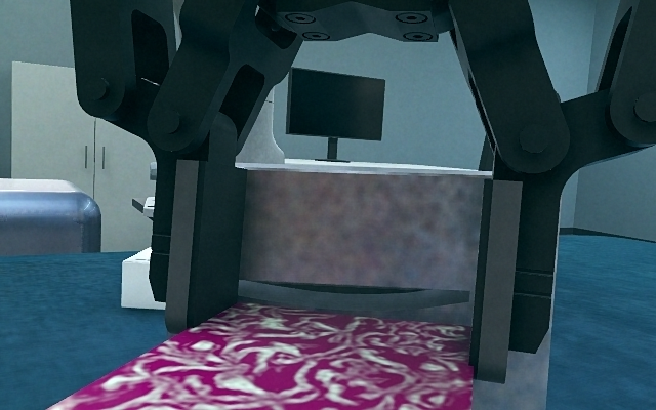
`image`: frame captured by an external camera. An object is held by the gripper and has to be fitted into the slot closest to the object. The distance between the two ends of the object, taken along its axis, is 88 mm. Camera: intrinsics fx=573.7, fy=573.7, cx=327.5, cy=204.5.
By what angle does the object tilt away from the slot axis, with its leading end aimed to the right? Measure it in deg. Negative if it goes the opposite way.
15

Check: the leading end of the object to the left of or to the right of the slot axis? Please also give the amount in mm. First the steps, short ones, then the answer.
Leading end at [350, 314], slot at [346, 297]
Gap along the axis ≈ 12.2 mm
Pushed straight in, it lands at [347, 300]
Its miss has a component of 0.6 px to the right
Scale that way ≈ 3.91 px/mm
Offset = 0.6 / 3.91 = 0.2 mm
Answer: right, 0.2 mm

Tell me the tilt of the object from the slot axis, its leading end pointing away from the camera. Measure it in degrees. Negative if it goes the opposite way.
3

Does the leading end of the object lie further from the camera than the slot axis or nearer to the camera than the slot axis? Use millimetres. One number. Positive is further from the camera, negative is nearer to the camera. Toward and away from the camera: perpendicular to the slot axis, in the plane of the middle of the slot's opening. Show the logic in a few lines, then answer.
Leading end at [350, 314], slot at [346, 297]
Gap along the axis ≈ 12.2 mm
Pushed straight in, it lands at [347, 300]
Its miss has a component of 3.2 px further from the camera
Scale that way ≈ 3.82 px/mm
Offset = 3.2 / 3.82 = 0.8 mm
Answer: 0.8
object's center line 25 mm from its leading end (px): [321, 349]
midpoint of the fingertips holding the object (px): [335, 333]
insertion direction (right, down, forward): [-0.01, -0.10, 1.00]
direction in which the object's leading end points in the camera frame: [0.26, -0.09, 0.96]
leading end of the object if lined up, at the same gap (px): [348, 311]
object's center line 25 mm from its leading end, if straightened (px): [355, 352]
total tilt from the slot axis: 15°
